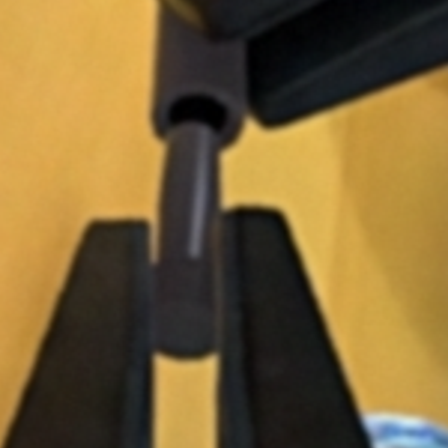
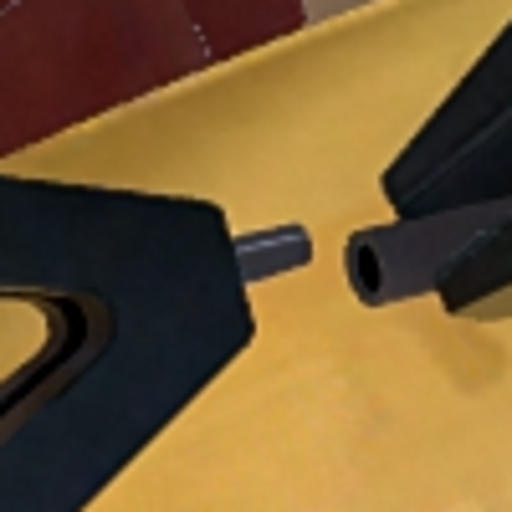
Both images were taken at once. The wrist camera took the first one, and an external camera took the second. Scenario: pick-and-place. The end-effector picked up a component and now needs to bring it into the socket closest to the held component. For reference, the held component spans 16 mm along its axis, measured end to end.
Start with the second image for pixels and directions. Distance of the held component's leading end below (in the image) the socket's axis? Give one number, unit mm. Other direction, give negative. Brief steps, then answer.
Leading end at (302, 243), socket at (365, 269)
Gap along the axis ≈ 6.5 mm
Pushed straight in, it lands at (356, 231)
Its miss has a component of 39.8 px up in the image
Scale that way ≈ 9.56 px/mm
Offset = 39.8 / 9.56 = 4.2 mm
Answer: -4.2
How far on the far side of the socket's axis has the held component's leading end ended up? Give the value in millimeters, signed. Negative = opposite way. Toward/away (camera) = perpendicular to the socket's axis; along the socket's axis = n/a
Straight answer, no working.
0.0
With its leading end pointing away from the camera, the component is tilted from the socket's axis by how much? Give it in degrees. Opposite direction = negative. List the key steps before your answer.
If it were straight, the component would be seen about 64° from end-on
It's seen about 64° from end-on
Its rear end leans 64 - 64 = 0°
Answer: 0
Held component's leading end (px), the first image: (192, 143)
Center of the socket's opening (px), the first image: (198, 120)
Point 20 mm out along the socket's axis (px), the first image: (189, 333)
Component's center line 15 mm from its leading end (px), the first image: (184, 318)
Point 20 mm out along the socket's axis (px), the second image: (191, 312)
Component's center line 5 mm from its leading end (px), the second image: (259, 255)
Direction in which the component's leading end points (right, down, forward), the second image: [0.88, -0.33, 0.35]
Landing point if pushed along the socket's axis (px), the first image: (195, 83)
